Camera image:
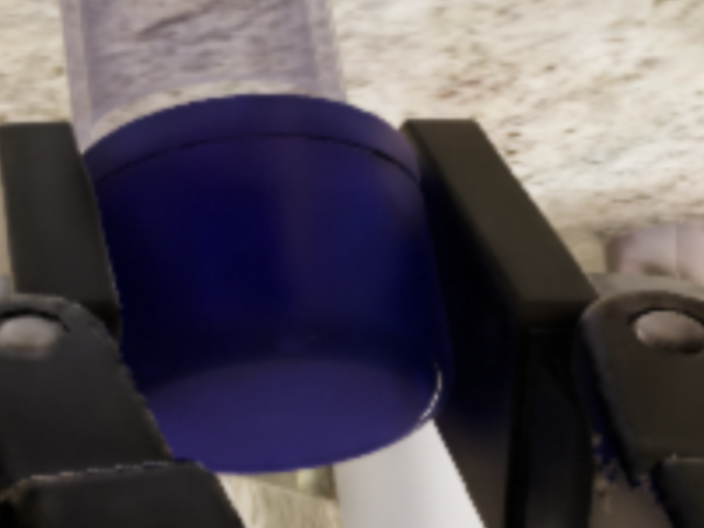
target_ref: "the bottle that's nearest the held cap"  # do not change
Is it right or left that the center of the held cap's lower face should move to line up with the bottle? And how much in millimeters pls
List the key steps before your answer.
Leading end at (237, 182), bottle at (210, 122)
Gap along the axis ≈ 6.4 mm
Pushed straight on, it lands at (227, 114)
Its miss has a component of 17.9 px right
Scale that way ≈ 11.07 px/mm
Offset = 17.9 / 11.07 = 1.6 mm
Final answer: Left, 1.6 mm

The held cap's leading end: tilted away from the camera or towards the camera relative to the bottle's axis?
Away

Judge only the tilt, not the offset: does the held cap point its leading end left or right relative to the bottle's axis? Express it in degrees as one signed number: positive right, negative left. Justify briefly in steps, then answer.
Leading end at (237, 182)
20 mm back along its center line: (267, 396)
If it were straight, that would be at (270, 410)
The difference has a component of 1.9 px left
At about 12.12 px/mm, that's 1.9 / 12.12 = 0.2 mm
Its rear end leans asin(0.2 / 20) = 1° that way, so its leading end points right
Final answer: 1
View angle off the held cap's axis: 62 deg
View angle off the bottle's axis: 72 deg
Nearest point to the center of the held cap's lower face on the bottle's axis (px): (219, 189)
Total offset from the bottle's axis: 2.3 mm
